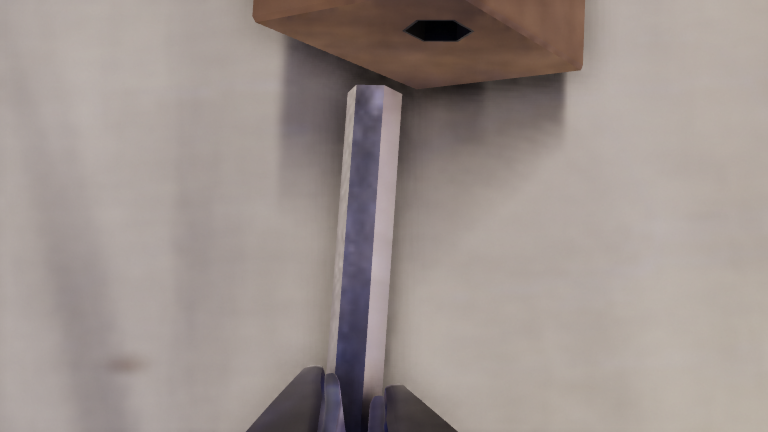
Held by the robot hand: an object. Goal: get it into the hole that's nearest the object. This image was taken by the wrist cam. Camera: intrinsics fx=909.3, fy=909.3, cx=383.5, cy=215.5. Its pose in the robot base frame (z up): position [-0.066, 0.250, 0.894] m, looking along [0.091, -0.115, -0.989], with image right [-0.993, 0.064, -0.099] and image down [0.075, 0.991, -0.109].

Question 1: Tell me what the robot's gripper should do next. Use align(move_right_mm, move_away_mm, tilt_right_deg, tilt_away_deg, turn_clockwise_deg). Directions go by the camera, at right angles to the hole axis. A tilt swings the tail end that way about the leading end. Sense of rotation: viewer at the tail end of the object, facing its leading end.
align(5.9, -3.2, 1, 3, 0)
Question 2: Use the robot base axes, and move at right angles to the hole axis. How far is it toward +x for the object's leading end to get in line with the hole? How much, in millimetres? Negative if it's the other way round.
-6.1
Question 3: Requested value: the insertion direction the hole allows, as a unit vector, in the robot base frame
[-0.12, -0.99, 0.00]
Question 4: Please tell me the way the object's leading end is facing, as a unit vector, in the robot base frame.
[-0.13, -0.99, -0.06]
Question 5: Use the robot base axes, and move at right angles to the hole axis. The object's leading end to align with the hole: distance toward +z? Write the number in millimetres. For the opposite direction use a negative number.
2.7
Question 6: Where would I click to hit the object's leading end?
[374, 93]
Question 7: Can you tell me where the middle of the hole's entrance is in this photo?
[438, 31]
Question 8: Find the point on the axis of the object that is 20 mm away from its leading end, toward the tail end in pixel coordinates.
[360, 293]
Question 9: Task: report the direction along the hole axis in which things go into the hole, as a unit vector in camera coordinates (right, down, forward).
[0.06, -0.99, 0.10]
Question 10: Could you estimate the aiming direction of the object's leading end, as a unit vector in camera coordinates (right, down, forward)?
[0.07, -0.99, 0.16]
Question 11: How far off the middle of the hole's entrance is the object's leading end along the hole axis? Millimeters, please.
5.7 mm
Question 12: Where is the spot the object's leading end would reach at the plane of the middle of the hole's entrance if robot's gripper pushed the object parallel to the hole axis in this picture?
[378, 38]
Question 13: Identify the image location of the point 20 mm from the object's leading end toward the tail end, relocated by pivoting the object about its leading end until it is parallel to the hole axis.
[363, 293]
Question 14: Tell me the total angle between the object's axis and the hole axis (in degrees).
3
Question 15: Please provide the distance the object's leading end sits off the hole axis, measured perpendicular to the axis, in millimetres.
6.7
